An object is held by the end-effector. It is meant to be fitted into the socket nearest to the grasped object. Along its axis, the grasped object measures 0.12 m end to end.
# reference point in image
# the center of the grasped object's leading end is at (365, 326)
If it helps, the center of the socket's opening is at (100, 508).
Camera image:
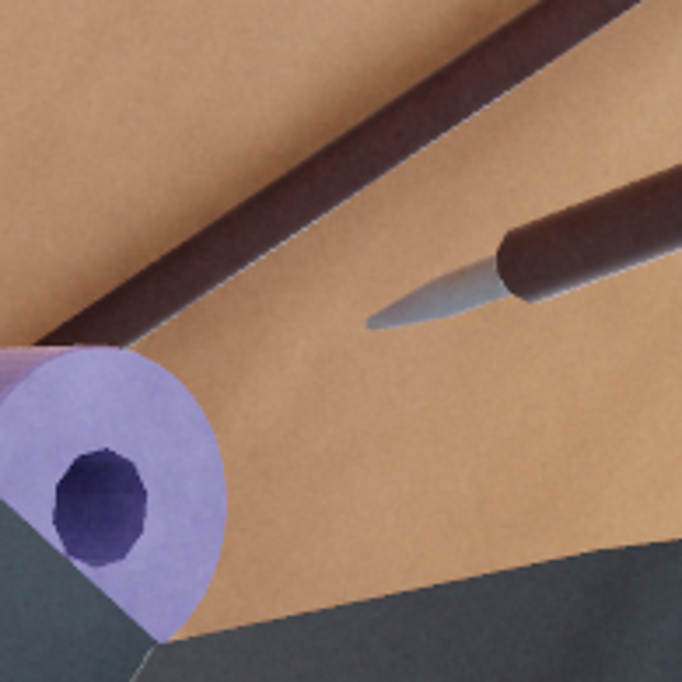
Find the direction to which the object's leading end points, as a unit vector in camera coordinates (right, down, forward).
[-0.73, 0.33, 0.59]
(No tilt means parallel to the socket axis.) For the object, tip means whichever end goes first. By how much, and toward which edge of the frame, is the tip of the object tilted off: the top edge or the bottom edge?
13° toward the bottom edge
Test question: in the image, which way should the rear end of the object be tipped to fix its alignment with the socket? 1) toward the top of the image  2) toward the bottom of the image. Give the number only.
2
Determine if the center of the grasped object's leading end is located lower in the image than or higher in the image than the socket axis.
Higher
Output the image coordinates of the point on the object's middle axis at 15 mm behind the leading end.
(568, 249)
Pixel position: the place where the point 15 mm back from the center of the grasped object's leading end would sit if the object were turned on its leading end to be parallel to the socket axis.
(564, 318)
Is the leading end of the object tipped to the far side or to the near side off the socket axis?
Near side
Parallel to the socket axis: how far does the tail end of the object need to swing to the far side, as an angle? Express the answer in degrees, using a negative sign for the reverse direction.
-3
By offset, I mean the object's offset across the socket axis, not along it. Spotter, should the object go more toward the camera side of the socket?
Yes
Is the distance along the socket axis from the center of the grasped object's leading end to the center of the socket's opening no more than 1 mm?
No
